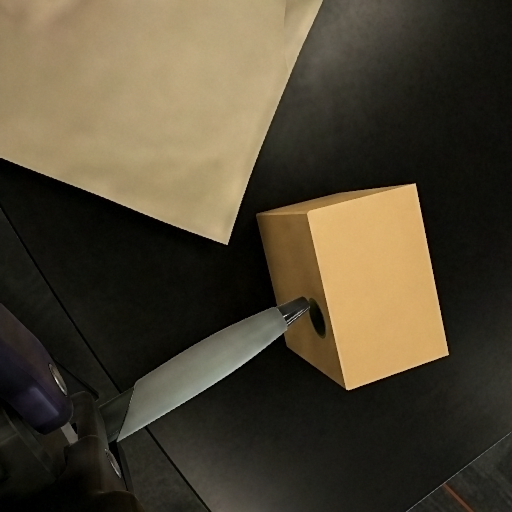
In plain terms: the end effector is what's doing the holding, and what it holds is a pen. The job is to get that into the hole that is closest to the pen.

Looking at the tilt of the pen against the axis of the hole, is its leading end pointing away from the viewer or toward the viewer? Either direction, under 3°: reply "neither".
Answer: neither
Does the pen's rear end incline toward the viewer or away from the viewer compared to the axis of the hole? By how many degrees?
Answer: toward, 1°
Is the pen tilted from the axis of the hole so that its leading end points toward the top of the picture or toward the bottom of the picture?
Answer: up
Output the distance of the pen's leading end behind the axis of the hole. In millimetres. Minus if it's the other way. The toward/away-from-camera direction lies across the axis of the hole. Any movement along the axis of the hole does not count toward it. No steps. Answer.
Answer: -4
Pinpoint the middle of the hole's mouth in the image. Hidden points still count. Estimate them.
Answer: (316, 318)
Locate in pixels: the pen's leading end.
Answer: (306, 302)
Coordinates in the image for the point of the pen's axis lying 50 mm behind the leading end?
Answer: (135, 405)
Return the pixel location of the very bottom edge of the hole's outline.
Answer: (322, 336)
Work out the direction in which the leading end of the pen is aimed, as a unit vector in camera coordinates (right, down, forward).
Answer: [0.84, -0.47, 0.27]
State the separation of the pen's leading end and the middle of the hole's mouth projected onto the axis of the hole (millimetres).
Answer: 3 mm
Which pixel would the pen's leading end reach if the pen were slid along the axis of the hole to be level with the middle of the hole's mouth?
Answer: (315, 299)
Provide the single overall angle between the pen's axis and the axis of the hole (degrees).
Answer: 14°
